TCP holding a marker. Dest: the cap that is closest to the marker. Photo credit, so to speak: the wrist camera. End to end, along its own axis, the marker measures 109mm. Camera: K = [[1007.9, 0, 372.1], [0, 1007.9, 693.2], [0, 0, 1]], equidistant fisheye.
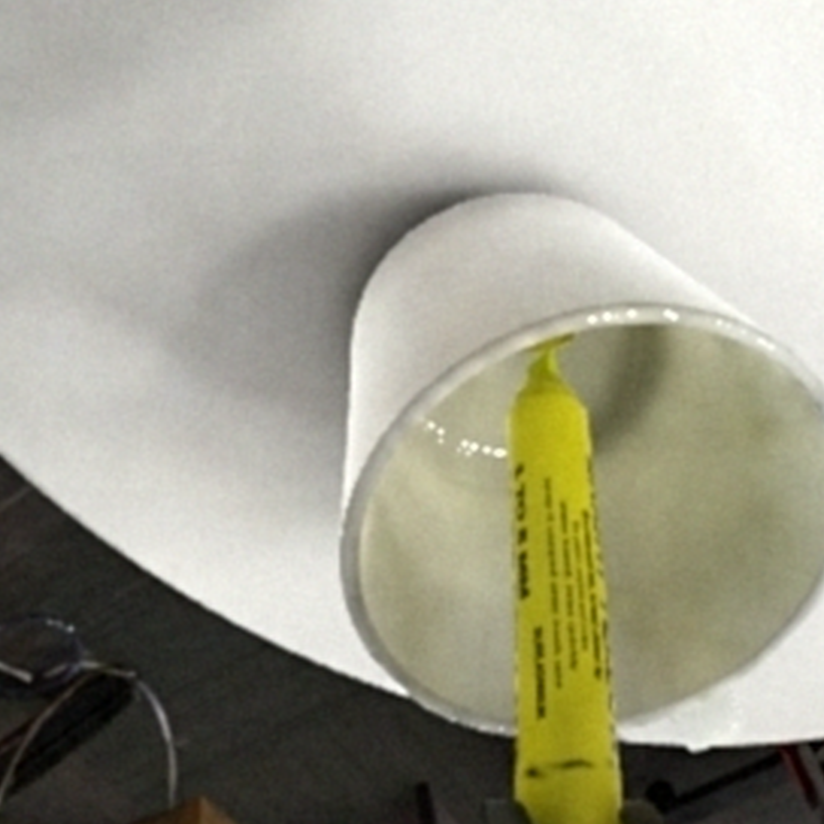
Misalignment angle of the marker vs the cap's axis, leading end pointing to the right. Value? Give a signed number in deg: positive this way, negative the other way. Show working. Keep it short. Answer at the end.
Leading end at (543, 353)
50 mm back along its center line: (560, 569)
If it were straight, that would be at (580, 587)
The difference has a component of 17.5 px to the left
At about 5.25 px/mm, that's 17.5 / 5.25 = 3.3 mm
Its rear end leans asin(3.3 / 50) = 4° that way, so its leading end points to the right
=> 4

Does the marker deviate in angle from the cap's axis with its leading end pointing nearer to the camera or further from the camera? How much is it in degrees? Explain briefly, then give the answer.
If it were straight, the marker would be seen about 66° from end-on
It's seen about 52° from end-on
Its rear end leans 66 - 52 = 14° nearer to the camera, so its leading end points further from the camera
=> 14° further

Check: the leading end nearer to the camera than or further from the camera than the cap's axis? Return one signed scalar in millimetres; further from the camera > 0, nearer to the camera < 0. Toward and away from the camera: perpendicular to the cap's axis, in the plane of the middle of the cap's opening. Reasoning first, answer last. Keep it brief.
Leading end at (543, 353), cap at (540, 337)
Gap along the axis ≈ 4.9 mm
Pushed straight in, it lands at (539, 332)
Its miss has a component of 4.3 px nearer to the camera
Scale that way ≈ 1.97 px/mm
Offset = 4.3 / 1.97 = 2.2 mm
=> -2.2

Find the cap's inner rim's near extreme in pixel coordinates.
(537, 322)

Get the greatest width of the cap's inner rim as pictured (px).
69

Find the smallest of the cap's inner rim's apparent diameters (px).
28

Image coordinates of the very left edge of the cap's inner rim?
(505, 342)

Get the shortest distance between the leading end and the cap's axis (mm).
2.2
